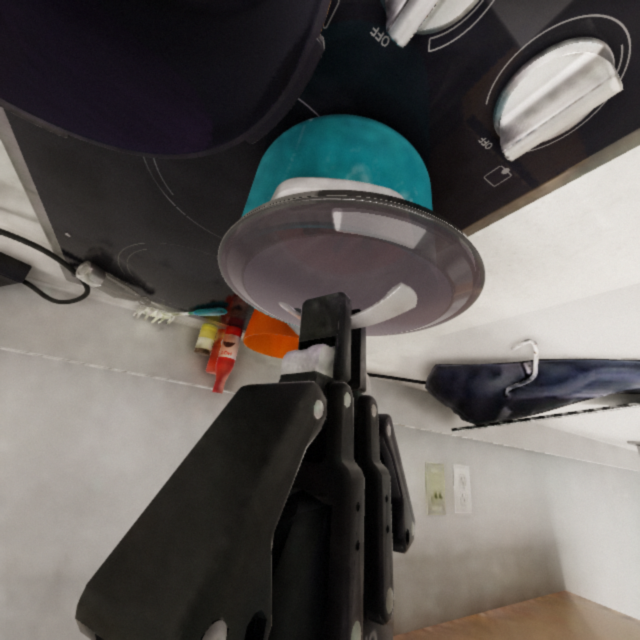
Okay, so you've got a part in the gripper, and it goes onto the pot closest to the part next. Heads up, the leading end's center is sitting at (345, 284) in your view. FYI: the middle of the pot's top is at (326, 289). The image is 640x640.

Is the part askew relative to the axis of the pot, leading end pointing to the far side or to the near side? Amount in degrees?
near side, 1°
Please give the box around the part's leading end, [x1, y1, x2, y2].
[225, 189, 478, 328]
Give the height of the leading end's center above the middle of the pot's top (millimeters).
6 mm
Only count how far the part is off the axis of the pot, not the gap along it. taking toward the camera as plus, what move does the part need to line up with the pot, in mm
-18 mm
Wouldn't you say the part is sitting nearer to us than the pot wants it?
Yes
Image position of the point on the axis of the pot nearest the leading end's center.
(325, 299)
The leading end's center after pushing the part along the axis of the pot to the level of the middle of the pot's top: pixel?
(346, 272)
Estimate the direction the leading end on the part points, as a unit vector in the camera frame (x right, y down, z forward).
[0.13, -0.92, 0.38]
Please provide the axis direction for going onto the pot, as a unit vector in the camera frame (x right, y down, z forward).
[0.12, -0.91, 0.39]
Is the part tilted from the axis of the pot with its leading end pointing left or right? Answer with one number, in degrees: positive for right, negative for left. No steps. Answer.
1
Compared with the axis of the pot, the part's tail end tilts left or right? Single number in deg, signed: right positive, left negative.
-1
